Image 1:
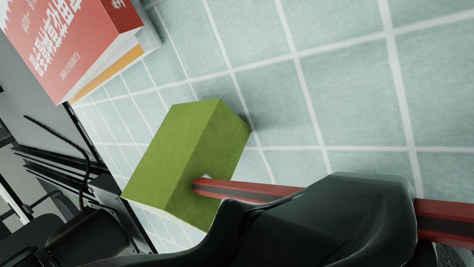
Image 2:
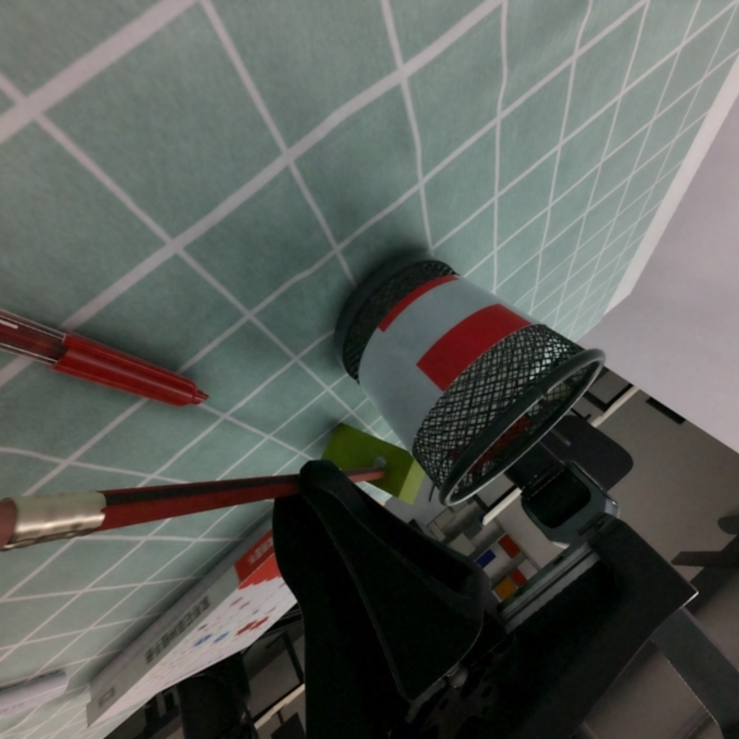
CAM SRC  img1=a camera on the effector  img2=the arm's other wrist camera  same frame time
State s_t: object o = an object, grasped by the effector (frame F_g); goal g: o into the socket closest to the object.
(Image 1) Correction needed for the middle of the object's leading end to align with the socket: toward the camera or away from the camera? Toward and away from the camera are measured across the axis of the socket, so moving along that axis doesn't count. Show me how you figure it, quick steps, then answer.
Image 1: leading end at [198, 186], socket at [205, 183]
Image 2: leading end at [379, 472], socket at [379, 462]
Let g be the gap along the axis, d the offset away from image 1's camera, and s the offset downward in image 1
s ≈ 1.8 mm
In image 1 it looks -2.8 mm out along the axis: 0.64 g + 0.77 d - 0.01 s = -2.8
In image 2 it looks 4.9 mm across the axis (down is positive): -0.88 d - 0.48 s = 4.9
Solving: g = 3.5 mm, d = -6.6 mm
=> away
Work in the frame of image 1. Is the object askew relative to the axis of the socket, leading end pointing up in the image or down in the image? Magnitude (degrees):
down, 1°
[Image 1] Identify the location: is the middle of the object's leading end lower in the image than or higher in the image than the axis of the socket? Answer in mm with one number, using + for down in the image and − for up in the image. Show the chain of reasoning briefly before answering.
Leading end at [198, 186], socket at [205, 183]
Gap along the axis ≈ 3.5 mm
Pushed straight in, it lands at [194, 185]
Its miss has a component of 3.7 px down in the image
Scale that way ≈ 2.09 px/mm
Offset = 3.7 / 2.09 = 1.8 mm
=> 1.8
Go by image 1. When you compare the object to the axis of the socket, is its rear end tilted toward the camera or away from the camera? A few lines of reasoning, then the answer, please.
If it were straight, the object would be seen about 39° from end-on
It's seen about 26° from end-on
Its rear end leans 39 - 26 = 13° toward the camera, so its leading end points away from the camera
=> toward
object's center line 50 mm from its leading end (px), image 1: [264, 195]
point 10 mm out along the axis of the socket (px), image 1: [218, 185]
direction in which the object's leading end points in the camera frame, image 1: [-0.54, 0.08, 0.84]
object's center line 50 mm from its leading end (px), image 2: [347, 476]
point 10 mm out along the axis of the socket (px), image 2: [375, 459]
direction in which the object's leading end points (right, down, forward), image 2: [0.35, 0.25, 0.90]
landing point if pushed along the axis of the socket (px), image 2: [380, 473]
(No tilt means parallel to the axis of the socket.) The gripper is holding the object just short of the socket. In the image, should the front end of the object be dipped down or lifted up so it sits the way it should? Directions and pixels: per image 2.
down
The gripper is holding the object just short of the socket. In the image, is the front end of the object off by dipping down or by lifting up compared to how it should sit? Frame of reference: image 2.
up
